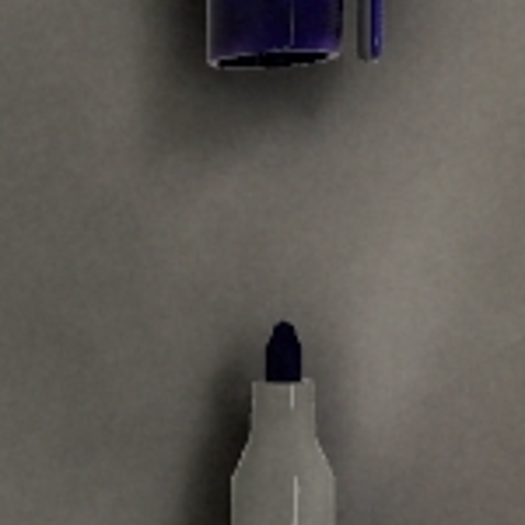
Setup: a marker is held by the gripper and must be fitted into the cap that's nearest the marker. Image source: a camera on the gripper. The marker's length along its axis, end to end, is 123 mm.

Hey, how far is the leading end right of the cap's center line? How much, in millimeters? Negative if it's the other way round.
2

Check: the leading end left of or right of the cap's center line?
right

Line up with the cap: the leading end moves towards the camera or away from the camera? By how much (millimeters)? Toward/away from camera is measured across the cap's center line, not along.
Can't tell exactly from this view: somewhere between 11 mm towards and 3 mm away. A closer look or another angle would help.

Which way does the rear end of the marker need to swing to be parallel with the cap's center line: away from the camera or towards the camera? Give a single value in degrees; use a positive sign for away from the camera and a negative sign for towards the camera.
1

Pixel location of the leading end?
(283, 320)

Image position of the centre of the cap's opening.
(272, 59)

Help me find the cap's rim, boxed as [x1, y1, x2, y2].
[215, 50, 330, 67]

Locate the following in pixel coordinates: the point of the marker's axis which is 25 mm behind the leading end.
(282, 519)

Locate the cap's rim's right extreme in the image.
(331, 55)

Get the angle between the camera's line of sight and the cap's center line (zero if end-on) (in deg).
83 deg
